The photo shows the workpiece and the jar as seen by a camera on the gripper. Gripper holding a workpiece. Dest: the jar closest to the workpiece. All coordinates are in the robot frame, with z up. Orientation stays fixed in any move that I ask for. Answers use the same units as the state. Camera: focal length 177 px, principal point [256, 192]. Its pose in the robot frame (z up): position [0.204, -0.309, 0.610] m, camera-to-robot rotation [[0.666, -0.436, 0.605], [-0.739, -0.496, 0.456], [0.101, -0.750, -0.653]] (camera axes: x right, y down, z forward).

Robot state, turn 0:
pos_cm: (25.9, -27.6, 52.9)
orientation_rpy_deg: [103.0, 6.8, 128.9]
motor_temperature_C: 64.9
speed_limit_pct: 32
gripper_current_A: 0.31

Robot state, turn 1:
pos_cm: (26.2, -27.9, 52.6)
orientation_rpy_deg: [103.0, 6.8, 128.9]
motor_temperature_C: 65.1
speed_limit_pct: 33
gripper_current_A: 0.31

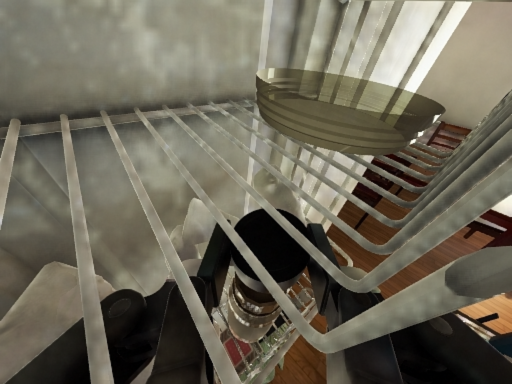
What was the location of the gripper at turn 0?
(25.9, -27.6, 52.9)
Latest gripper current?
0.31 A
